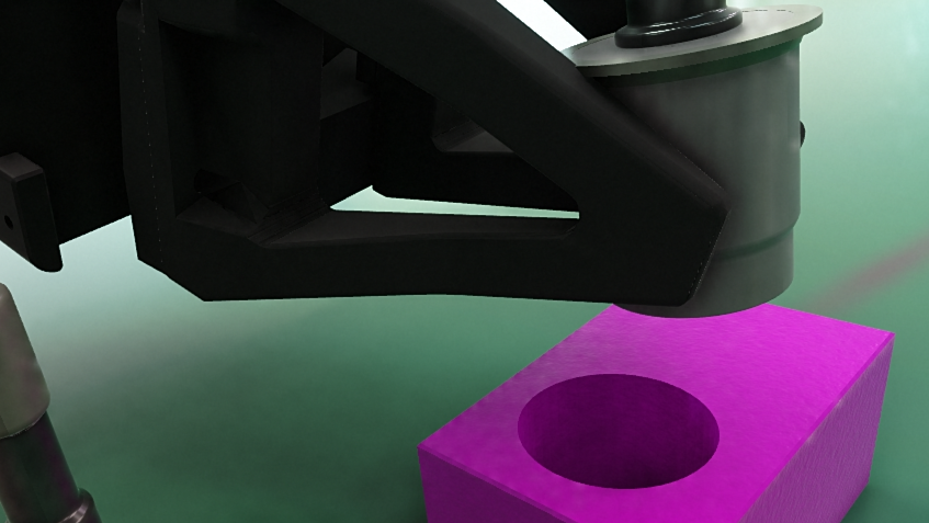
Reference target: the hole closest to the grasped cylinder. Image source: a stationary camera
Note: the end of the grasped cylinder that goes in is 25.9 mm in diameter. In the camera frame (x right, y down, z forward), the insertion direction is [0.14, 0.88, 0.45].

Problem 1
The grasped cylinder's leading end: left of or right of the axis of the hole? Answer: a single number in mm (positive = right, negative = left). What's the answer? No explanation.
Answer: 10
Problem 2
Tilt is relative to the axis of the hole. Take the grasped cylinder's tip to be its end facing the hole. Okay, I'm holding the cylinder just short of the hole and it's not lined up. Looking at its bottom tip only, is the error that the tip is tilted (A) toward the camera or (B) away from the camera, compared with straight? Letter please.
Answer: A
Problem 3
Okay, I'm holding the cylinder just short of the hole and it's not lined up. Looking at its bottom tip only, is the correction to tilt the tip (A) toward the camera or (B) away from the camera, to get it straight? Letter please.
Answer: B
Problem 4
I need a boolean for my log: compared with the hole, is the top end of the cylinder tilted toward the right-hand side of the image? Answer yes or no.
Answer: no
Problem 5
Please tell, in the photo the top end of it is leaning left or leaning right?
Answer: left
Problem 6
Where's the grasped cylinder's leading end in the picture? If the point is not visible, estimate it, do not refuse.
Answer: x=692, y=279
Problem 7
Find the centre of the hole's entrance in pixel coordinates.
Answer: x=614, y=425
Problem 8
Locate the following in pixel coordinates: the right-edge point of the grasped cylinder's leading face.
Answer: x=793, y=272
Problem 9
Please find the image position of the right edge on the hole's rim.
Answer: x=719, y=432
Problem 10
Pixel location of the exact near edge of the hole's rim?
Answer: x=609, y=488
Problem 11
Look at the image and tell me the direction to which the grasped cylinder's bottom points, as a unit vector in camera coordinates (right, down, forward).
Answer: [0.22, 0.90, 0.39]
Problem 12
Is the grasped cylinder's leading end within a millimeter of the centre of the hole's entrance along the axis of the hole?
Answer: No
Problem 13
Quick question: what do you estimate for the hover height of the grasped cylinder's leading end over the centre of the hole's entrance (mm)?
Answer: 25 mm
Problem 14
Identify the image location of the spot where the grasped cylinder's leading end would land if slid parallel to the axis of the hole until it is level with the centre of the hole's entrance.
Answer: x=685, y=426
